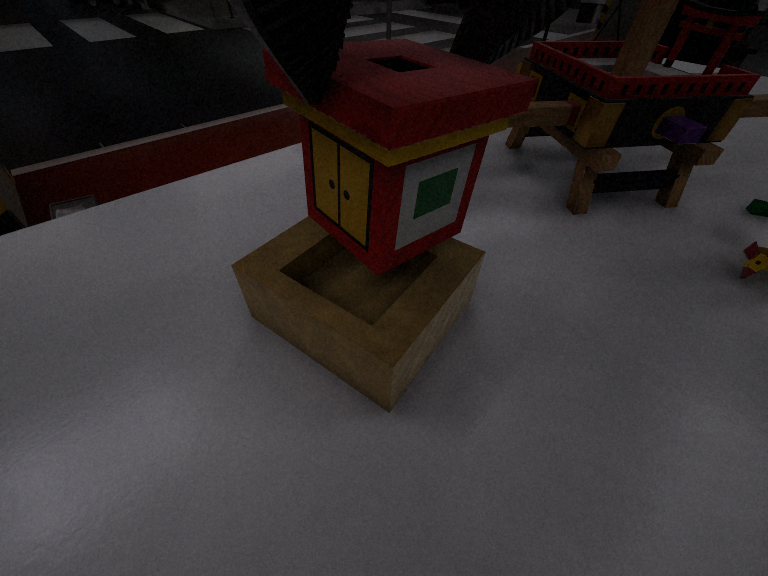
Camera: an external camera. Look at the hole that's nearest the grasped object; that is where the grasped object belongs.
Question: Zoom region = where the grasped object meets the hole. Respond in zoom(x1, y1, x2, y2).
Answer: zoom(180, 0, 600, 420)
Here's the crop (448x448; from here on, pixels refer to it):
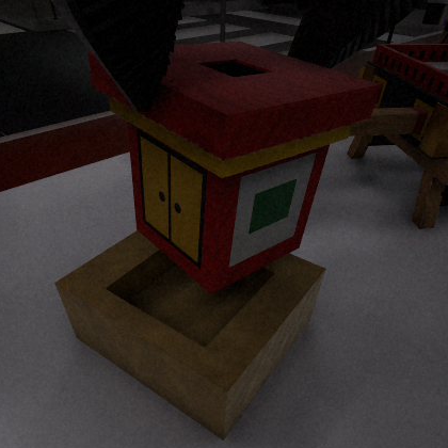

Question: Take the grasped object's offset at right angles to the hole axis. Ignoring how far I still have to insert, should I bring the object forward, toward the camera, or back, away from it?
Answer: I should bring it forward.

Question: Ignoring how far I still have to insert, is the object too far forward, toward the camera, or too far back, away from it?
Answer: It's too far back.

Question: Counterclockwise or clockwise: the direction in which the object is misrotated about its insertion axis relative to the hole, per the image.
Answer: clockwise

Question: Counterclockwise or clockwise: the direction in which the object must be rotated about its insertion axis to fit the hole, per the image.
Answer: counterclockwise

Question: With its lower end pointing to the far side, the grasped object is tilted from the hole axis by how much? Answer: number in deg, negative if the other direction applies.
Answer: -1

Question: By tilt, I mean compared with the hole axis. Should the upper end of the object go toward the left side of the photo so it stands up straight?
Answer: Yes

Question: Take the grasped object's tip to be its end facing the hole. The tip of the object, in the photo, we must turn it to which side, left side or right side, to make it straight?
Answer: right

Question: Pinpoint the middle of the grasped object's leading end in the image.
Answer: (218, 239)

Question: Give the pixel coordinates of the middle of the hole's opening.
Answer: (192, 280)

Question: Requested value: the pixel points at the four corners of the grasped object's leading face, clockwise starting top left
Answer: (135, 230), (223, 198), (299, 248), (210, 295)

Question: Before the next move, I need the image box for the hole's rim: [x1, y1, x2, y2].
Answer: [104, 232, 275, 347]

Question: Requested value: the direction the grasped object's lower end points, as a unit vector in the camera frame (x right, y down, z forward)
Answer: [-0.08, 0.70, 0.71]

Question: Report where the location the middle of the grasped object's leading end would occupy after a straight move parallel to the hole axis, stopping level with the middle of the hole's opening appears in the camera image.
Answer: (217, 262)
